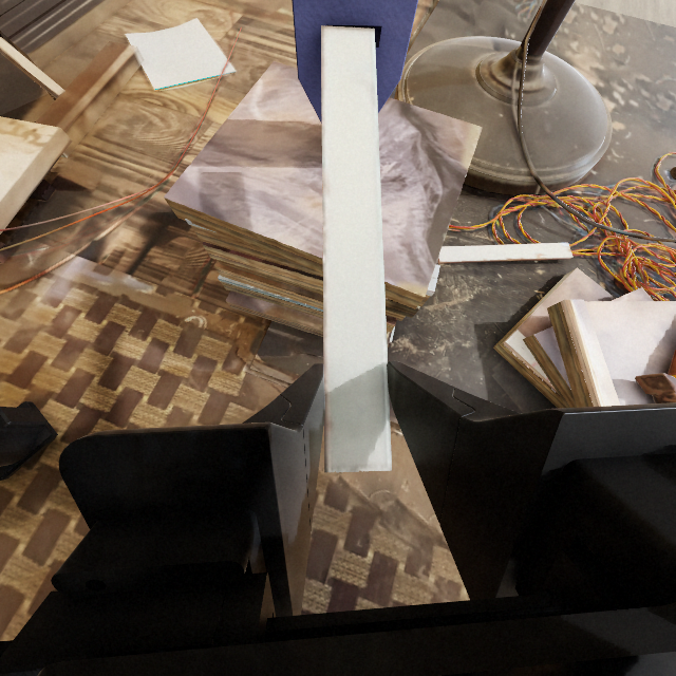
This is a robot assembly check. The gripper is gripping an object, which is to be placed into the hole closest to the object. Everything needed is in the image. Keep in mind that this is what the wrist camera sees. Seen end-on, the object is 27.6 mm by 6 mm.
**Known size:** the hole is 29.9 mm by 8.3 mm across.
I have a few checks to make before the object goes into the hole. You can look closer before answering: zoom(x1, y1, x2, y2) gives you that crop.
zoom(210, 0, 480, 270)
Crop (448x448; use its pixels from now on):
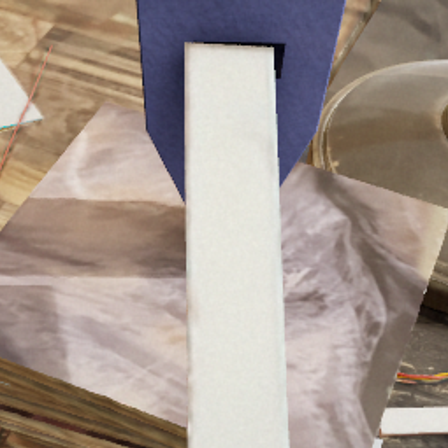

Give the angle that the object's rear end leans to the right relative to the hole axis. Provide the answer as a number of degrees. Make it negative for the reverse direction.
-7

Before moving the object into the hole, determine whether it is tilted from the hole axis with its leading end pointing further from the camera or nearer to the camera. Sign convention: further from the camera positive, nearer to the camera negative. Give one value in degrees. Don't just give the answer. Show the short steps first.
If it were straight, the object would be seen about 23° from end-on
It's seen about 33° from end-on
Its rear end leans 33 - 23 = 10° further from the camera, so its leading end points nearer to the camera
Answer: -10

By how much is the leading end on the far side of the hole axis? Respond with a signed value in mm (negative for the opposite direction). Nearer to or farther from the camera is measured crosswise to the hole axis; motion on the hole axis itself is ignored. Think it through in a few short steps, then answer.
Leading end at [228, 57], hole at [238, 60]
Gap along the axis ≈ 7.2 mm
Pushed straight in, it lands at [226, 44]
Its miss has a component of 21.2 px nearer to the camera
Scale that way ≈ 4.27 px/mm
Offset = 21.2 / 4.27 = 5.0 mm
Answer: -5.0

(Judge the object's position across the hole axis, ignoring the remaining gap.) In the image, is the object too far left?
Yes

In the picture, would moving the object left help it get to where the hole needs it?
No

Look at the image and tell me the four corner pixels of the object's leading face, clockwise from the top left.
[184, 42], [273, 46], [269, 71], [184, 67]

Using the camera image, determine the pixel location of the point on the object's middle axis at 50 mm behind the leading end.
[231, 197]

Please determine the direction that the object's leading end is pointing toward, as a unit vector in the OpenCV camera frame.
[-0.02, -0.99, 0.12]

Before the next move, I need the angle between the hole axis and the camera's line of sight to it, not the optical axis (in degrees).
24°

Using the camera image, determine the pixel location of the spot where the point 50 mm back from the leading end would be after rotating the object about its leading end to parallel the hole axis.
[246, 162]
